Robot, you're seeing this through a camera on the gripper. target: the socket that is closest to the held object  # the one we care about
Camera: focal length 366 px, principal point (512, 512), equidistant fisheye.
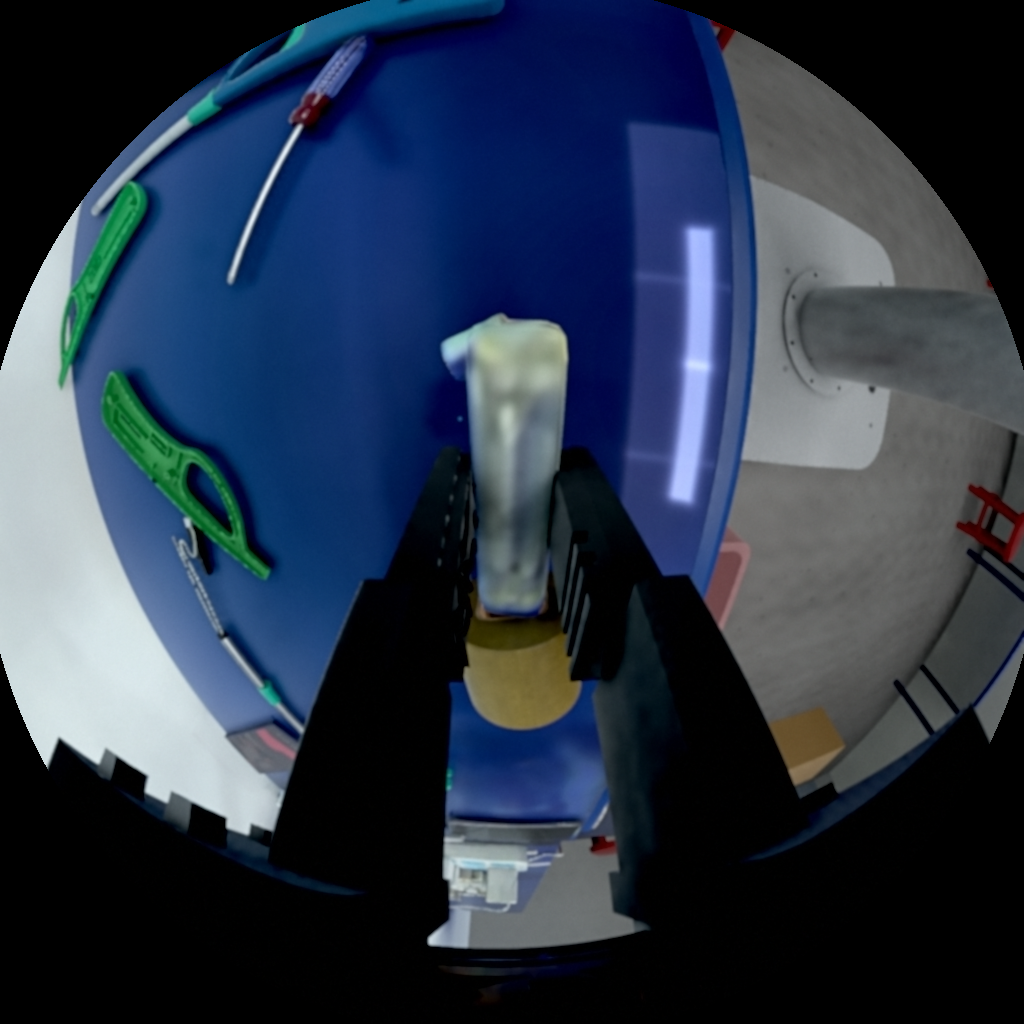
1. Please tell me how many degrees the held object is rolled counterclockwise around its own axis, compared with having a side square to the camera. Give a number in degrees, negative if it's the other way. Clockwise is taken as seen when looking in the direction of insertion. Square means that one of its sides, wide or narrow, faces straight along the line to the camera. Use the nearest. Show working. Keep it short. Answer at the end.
Across its leading end, its midline runs from (485, 601) to (540, 607)
Square to the camera, that would run from (485, 604) to (540, 605)
So it's rolled about 7° clockwise
So: -7
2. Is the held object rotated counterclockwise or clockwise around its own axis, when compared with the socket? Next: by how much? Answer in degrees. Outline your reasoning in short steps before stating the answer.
Across its leading end, its midline runs from (485, 601) to (540, 607)
Matched to the socket, that would run from (485, 604) to (540, 604)
So it's rolled about 8° clockwise
So: 8° clockwise
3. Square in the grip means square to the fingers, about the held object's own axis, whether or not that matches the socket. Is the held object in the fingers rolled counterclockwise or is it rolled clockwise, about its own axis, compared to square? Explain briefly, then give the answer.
Across its leading end, its midline runs from (485, 601) to (540, 607)
Square in the fingers, that would run from (485, 605) to (540, 604)
So it's rolled about 9° clockwise
So: clockwise
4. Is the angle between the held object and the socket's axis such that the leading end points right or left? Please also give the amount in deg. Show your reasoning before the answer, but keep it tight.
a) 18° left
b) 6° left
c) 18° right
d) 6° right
Leading end at (512, 604)
50 mm back along its center line: (515, 394)
If it were straight, that would be at (480, 384)
The difference has a component of 30.4 px right
At about 5.92 px/mm, that's 30.4 / 5.92 = 5.1 mm
Its tail end leans asin(5.1 / 50) = 6° that way, so its leading end points left
So: b
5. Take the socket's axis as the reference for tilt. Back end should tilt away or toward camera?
away
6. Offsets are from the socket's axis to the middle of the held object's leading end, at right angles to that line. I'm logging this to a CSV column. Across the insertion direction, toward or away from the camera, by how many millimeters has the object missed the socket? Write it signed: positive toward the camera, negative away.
2.5
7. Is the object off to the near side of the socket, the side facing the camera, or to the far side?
near
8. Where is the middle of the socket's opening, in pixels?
(512, 603)
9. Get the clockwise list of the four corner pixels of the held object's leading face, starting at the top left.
(488, 589), (541, 594), (538, 621), (482, 615)
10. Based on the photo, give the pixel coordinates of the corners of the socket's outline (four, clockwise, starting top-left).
(482, 593), (542, 587), (545, 613), (479, 619)
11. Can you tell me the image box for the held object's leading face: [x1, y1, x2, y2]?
[482, 589, 541, 621]
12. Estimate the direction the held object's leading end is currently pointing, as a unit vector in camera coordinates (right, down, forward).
[-0.01, 0.80, 0.59]
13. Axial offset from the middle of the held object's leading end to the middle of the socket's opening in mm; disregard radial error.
1.4 mm
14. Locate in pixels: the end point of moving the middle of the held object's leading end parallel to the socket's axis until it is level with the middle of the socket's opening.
(513, 609)
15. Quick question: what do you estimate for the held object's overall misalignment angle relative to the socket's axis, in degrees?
14
